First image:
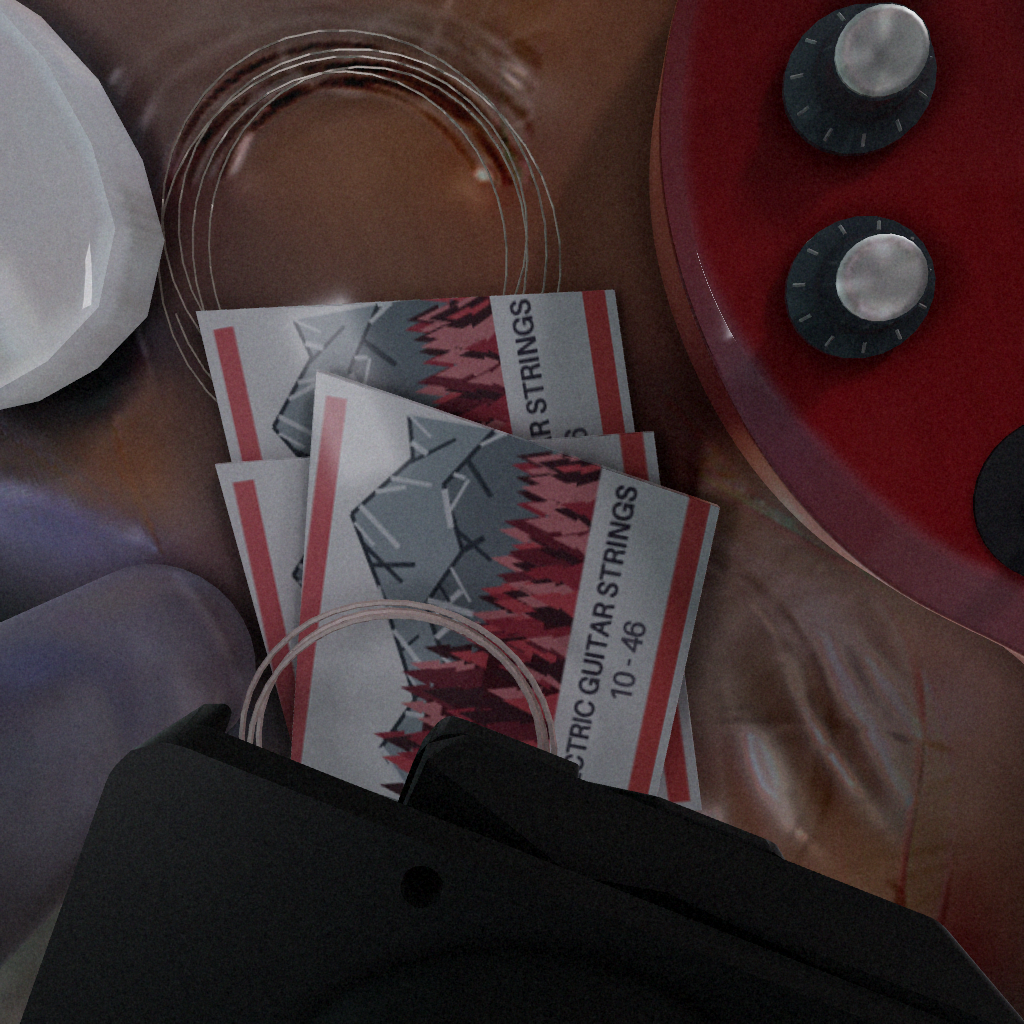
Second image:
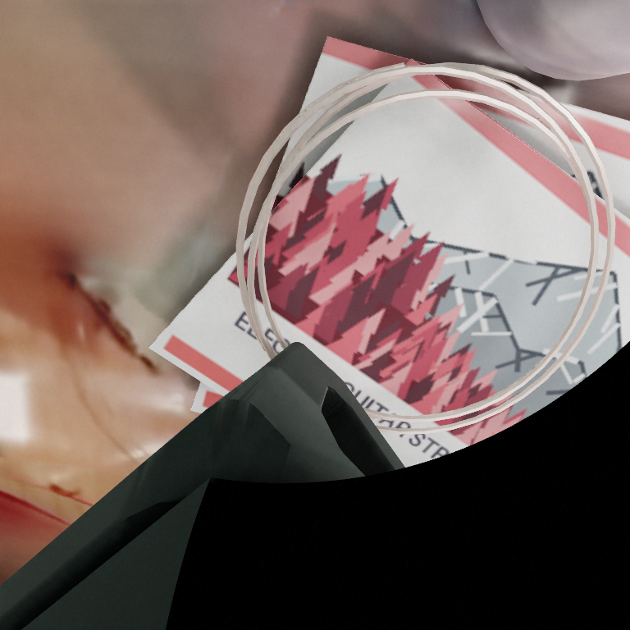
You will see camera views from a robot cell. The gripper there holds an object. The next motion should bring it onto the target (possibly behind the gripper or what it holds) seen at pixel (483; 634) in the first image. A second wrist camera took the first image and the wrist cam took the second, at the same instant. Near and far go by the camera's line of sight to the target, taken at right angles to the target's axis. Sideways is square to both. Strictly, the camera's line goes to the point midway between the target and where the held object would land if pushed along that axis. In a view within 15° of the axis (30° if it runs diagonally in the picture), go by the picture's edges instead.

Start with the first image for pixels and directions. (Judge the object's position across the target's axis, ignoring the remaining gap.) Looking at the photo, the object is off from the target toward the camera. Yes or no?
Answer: No
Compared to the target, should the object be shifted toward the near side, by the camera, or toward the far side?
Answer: Toward the near side, 24.2 mm.
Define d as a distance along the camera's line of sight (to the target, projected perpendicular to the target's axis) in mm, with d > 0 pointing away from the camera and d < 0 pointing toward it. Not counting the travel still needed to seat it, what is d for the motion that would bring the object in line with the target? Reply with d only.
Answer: -24.2
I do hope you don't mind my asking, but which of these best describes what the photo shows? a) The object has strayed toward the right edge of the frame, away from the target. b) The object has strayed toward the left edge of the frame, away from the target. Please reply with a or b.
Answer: b
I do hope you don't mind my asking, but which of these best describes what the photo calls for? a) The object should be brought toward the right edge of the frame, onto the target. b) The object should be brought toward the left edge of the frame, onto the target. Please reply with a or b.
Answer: a
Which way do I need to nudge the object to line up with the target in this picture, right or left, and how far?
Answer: Right, 8.5 mm
